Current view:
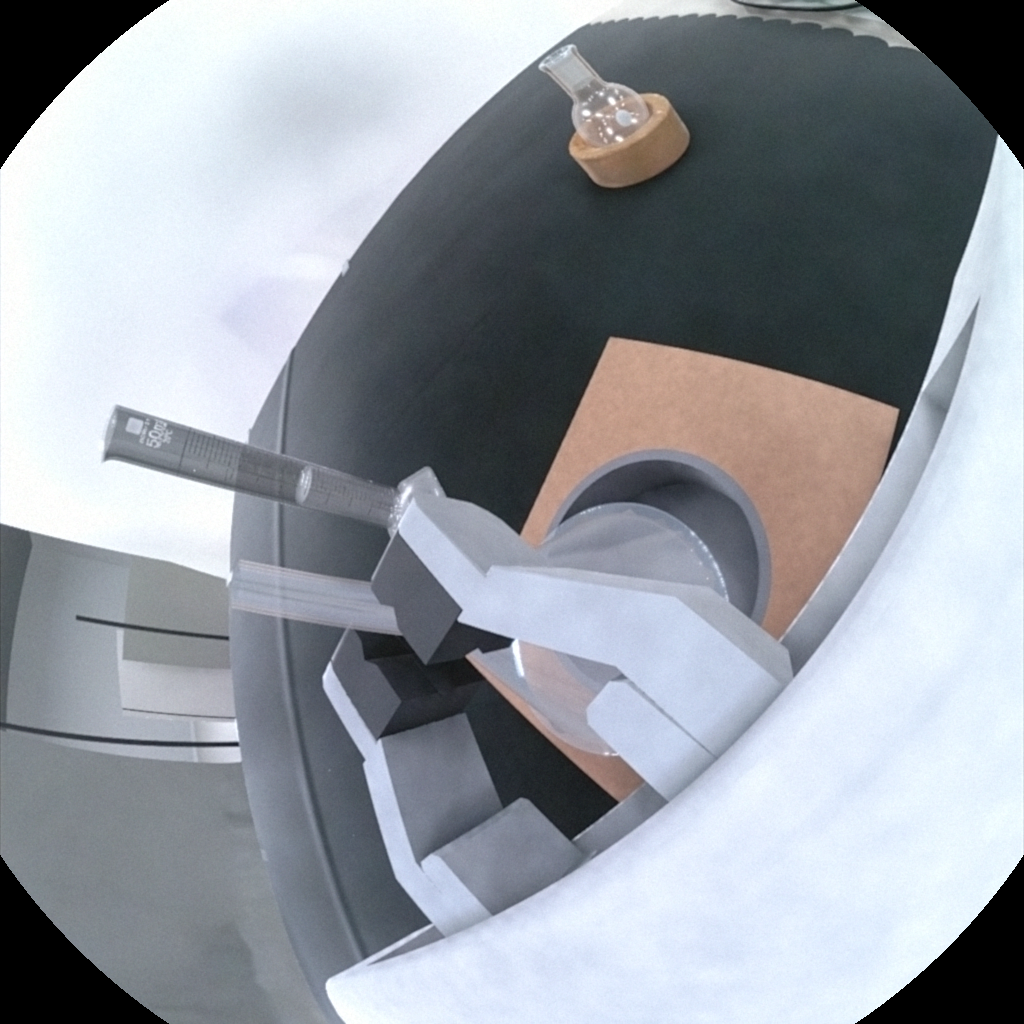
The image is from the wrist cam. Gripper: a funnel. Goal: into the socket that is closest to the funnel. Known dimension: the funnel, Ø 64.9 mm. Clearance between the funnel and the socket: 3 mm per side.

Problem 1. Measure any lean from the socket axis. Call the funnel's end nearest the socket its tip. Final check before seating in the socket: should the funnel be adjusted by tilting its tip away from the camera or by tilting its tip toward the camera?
It should be adjusted by tilting its tip 2° away from the camera.
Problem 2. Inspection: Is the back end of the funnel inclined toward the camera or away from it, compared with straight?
The back end is inclined 2° away from the camera.
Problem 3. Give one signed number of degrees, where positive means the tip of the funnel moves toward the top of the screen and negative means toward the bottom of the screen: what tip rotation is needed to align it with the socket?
2
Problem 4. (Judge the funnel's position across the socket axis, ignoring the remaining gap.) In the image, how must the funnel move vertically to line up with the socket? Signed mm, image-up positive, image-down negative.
+15.1 mm
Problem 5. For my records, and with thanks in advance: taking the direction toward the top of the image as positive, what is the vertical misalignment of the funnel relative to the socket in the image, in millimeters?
-15.1 mm
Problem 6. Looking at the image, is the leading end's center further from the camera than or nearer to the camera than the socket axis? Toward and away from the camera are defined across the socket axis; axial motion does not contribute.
Nearer
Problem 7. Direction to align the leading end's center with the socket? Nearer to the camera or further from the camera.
Further
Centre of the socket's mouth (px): [639, 575]
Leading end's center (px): [605, 628]
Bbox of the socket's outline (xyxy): [544, 460, 759, 695]
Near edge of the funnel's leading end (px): [730, 641]
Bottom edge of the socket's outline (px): [626, 694]
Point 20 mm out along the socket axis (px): [607, 568]
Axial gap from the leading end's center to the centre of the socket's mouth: 19.9 mm
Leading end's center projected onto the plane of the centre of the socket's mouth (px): [638, 627]
